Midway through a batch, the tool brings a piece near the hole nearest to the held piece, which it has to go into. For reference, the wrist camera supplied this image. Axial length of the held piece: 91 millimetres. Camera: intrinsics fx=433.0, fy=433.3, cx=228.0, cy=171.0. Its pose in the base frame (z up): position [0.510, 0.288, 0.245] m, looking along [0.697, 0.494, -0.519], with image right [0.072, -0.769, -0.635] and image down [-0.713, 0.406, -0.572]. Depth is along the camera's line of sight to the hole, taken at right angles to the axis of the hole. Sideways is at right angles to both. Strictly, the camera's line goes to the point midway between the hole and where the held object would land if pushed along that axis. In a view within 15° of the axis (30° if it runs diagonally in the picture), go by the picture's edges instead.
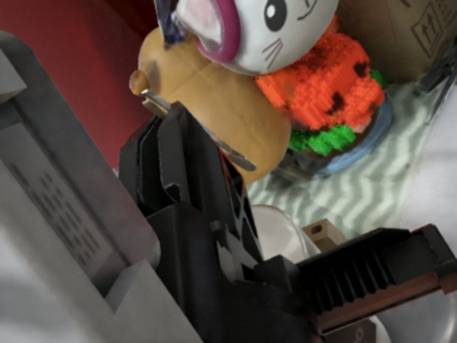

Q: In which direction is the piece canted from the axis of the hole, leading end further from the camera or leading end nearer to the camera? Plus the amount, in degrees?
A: Further, 28°
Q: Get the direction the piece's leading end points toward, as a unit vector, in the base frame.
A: [0.43, 0.18, -0.88]
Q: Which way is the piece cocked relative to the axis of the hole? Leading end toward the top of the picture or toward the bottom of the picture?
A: Up
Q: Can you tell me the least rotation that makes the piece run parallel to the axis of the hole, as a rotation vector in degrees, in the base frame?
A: [-11, 26, 0]
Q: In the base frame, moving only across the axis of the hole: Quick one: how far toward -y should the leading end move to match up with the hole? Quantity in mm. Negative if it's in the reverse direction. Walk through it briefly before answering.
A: Move toward the bottom of the picture ≈ 0.2 mm, along [-0.54, 0.84, 0.00]
Move further from the camera ≈ 3.8 mm, along [0.84, 0.54, 0.00]
y: 0.2 × 0.84 + 3.8 × 0.54 = 2.2 mm
So: -2.2
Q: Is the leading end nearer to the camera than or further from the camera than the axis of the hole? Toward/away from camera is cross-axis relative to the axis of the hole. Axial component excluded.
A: Nearer
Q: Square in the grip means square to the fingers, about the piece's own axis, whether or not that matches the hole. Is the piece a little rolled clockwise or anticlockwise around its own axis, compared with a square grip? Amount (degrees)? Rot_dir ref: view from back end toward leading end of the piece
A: Can't tell exactly from this view: probably between 36° clockwise and 4° clockwise. I'd look again from closer, or from another side.
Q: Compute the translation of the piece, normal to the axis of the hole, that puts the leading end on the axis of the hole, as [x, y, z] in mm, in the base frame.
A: [3.1, 2.1, 0.0]
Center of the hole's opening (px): [316, 229]
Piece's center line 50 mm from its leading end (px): [205, 136]
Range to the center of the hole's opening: 26.9 cm
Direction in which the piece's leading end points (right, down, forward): [0.45, 0.27, 0.85]
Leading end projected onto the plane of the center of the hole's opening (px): [319, 232]
